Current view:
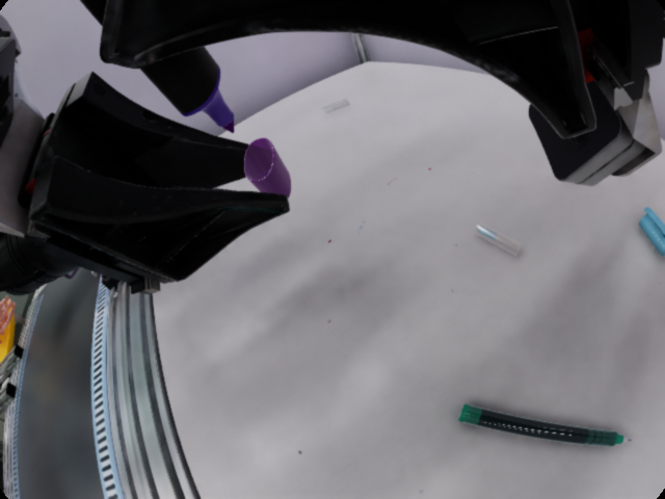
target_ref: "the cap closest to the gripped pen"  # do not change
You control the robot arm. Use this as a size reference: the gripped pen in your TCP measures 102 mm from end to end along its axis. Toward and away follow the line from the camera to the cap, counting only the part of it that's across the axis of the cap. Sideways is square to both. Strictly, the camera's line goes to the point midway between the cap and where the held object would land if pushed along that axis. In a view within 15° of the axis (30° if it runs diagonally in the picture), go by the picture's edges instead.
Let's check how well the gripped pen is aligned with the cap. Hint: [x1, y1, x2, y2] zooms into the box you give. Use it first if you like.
[170, 80, 330, 240]
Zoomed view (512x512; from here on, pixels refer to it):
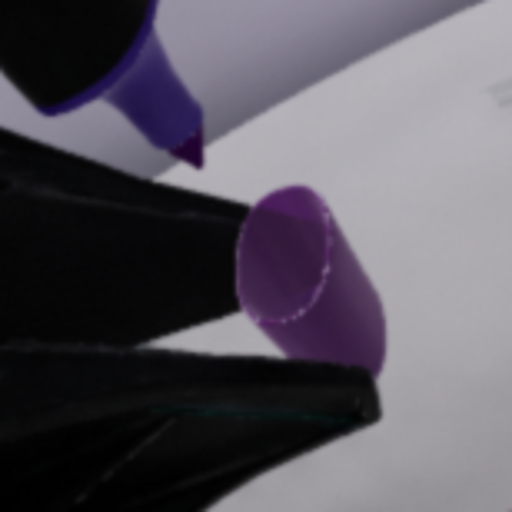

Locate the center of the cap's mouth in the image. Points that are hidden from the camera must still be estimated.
[282, 250]

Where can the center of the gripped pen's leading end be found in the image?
[202, 157]

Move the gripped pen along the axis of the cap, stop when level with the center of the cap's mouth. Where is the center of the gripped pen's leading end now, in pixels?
[283, 266]

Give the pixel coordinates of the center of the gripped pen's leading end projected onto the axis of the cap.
[202, 140]

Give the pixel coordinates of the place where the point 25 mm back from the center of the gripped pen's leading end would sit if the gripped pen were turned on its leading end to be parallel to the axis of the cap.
[107, 29]

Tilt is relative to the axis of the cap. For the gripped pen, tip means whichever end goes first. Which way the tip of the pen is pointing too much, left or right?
It points too much to the right.

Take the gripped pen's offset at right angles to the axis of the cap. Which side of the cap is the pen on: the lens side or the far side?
the lens side

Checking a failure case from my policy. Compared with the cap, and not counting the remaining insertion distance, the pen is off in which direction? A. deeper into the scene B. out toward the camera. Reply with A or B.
B

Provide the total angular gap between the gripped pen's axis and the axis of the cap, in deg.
2.3°
